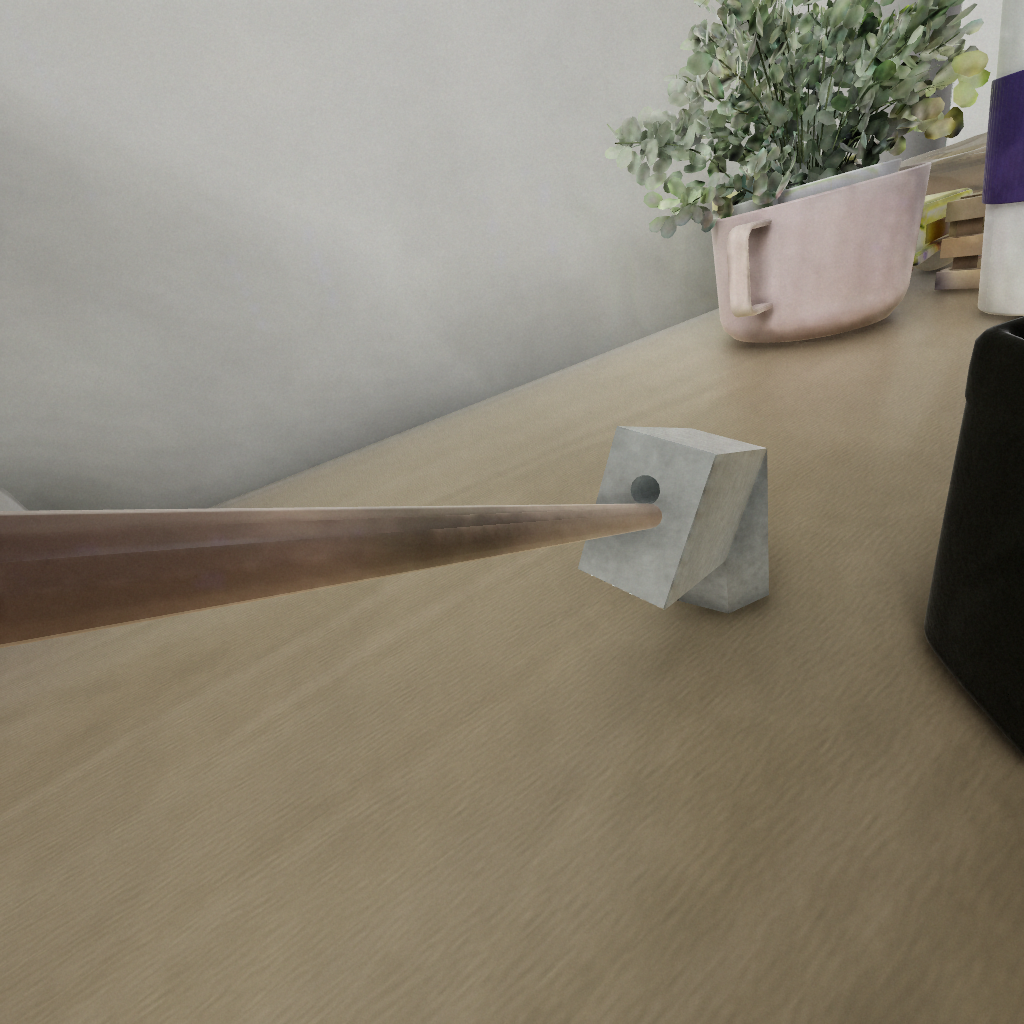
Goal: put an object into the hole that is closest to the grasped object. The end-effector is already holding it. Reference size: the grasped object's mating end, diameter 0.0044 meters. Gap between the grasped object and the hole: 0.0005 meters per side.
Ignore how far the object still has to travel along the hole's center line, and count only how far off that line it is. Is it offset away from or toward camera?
Toward
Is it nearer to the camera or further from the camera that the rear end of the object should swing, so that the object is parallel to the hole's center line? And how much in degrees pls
further, 3.6°
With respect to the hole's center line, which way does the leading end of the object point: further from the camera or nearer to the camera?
further
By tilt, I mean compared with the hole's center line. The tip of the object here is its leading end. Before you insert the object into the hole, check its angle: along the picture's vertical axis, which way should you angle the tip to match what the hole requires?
Up
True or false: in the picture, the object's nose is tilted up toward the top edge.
False
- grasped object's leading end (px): (651, 515)
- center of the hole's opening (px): (645, 490)
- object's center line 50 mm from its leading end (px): (439, 536)
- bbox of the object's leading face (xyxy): [639, 503, 663, 528]
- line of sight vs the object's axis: 18.8°
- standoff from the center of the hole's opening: 8.4 mm
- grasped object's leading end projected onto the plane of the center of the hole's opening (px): (669, 509)
